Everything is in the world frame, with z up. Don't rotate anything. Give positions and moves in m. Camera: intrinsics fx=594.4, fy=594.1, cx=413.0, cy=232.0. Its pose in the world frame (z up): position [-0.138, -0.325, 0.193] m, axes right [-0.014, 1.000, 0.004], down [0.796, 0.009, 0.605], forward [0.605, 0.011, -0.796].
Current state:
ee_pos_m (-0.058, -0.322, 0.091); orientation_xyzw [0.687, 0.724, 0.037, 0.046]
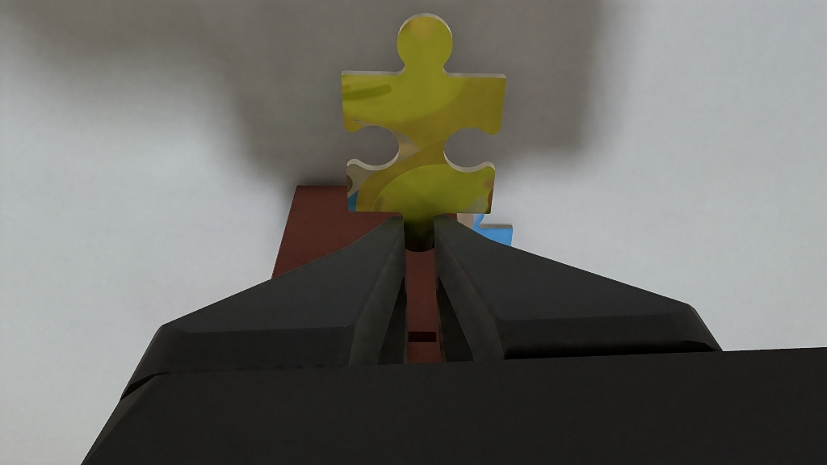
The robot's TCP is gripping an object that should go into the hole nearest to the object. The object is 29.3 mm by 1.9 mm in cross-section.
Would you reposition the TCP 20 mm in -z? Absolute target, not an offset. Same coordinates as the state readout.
(-0.058, -0.322, 0.071)
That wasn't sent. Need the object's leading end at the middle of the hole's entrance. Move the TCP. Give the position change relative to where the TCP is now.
(0.020, -0.011, 0.007)
